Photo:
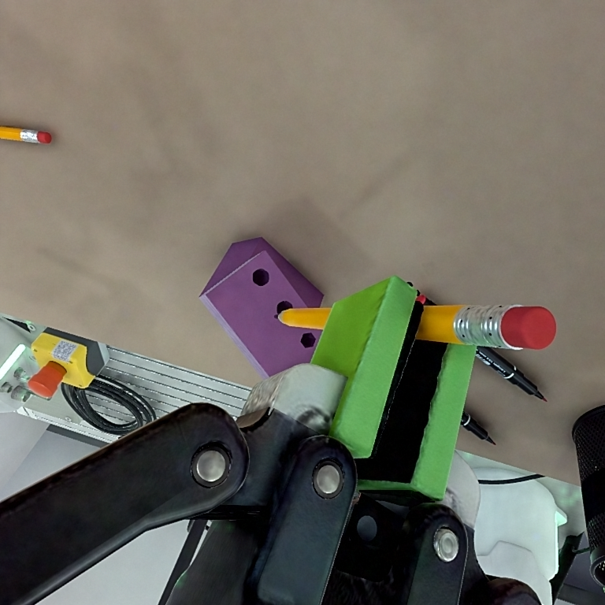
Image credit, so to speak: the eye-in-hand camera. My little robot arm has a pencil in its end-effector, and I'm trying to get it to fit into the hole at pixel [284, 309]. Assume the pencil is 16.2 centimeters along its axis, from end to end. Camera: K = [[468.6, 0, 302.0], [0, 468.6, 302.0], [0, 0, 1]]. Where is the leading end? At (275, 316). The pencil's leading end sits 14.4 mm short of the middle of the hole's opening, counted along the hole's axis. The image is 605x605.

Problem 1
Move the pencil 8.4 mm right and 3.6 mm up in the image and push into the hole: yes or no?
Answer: Yes. It's already straight, so go ahead.
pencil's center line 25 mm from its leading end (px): (289, 317)
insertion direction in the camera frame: [-0.28, 0.02, 0.96]
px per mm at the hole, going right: 1.9
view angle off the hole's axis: 14.2°
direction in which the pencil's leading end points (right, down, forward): [-0.30, 0.02, 0.95]
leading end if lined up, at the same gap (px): (292, 309)
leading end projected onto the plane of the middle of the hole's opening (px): (269, 316)
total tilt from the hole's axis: 1.3°
